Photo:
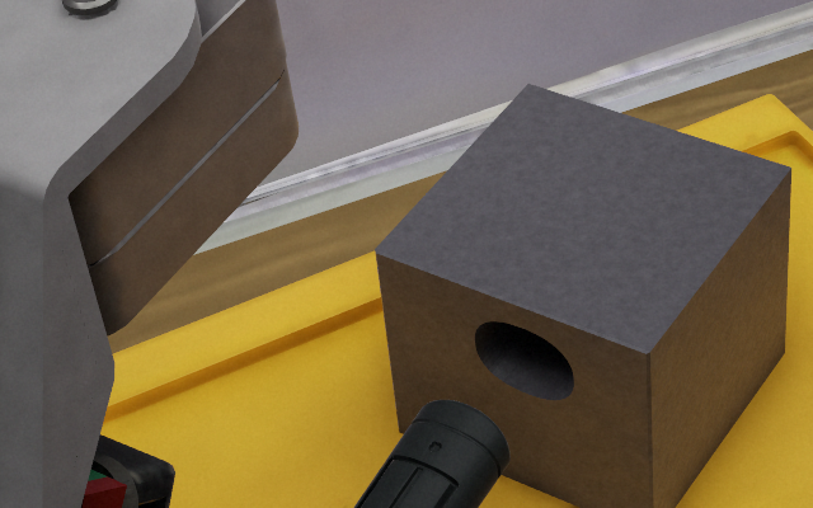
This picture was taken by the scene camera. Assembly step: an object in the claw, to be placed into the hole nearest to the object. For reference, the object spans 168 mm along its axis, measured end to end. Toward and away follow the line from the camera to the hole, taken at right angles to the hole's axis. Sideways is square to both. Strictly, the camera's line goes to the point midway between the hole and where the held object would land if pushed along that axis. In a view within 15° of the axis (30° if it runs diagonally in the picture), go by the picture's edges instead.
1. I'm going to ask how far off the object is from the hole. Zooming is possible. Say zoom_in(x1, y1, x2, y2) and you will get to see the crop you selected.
zoom_in(370, 168, 710, 508)
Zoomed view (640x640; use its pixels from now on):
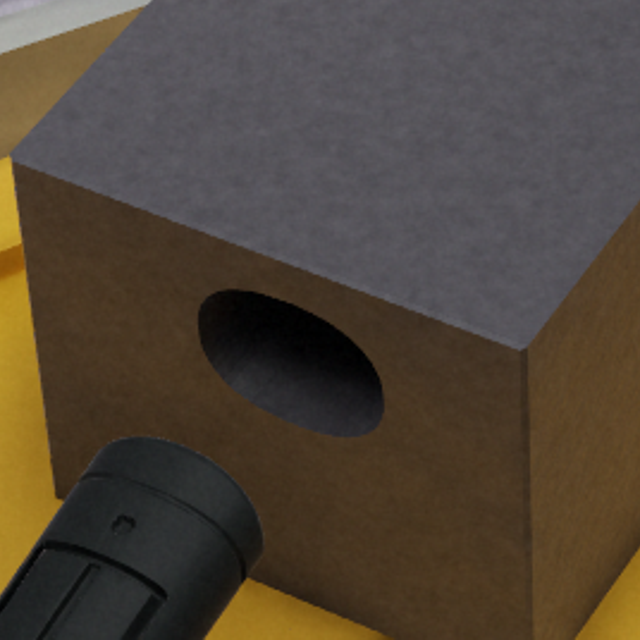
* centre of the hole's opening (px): [289, 363]
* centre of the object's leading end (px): [193, 484]
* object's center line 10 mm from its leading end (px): [139, 562]
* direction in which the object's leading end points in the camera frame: [0.52, -0.69, 0.50]
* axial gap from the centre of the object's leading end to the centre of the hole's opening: 21 mm
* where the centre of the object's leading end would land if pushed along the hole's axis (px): [309, 343]
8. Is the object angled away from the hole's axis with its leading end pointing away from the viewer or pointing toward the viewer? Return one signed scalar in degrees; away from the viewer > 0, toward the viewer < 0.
-6
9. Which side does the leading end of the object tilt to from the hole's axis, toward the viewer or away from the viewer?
toward
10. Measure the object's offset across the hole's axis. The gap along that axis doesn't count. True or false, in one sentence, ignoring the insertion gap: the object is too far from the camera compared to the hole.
False, it is not too far from the camera.
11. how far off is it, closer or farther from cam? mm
closer, 5 mm
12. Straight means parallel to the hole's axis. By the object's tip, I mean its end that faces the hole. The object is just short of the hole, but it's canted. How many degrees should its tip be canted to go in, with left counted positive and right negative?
-4°
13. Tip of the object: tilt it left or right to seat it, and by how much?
Right by 4°
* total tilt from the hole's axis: 7 deg
